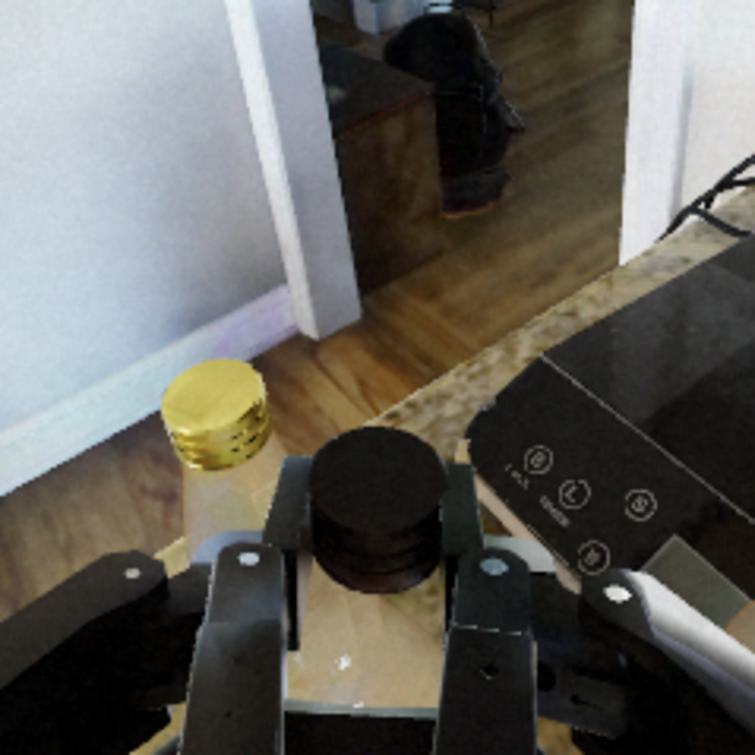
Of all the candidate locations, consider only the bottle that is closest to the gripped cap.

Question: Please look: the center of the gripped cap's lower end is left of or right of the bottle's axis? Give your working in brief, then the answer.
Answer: Leading end at (378, 533), bottle at (324, 596)
Gap along the axis ≈ 24.5 mm
Pushed straight on, it lands at (390, 598)
Its miss has a component of 63.9 px right
Scale that way ≈ 4.29 px/mm
Offset = 63.9 / 4.29 = 14.9 mm
Answer: Right

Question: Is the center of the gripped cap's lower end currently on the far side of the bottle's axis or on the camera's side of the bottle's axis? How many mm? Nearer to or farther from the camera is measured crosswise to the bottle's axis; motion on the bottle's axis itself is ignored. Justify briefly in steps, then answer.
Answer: Leading end at (378, 533), bottle at (324, 596)
Gap along the axis ≈ 24.5 mm
Pushed straight on, it lands at (390, 598)
Its miss has a component of 18.9 px towards the camera
Scale that way ≈ 3.93 px/mm
Offset = 18.9 / 3.93 = 4.8 mm
Answer: Camera's side, 4.8 mm

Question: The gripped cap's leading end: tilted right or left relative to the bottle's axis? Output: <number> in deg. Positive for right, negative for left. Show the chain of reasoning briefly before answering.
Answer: Leading end at (378, 533)
10 mm back along its center line: (377, 502)
If it were straight, that would be at (372, 503)
The difference has a component of 5.1 px right
At about 4.77 px/mm, that's 5.1 / 4.77 = 1.1 mm
Its back end leans asin(1.1 / 10) = 6° that way, so its leading end points left
Answer: -6
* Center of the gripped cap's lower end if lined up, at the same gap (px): (307, 531)
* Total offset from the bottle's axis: 15.7 mm
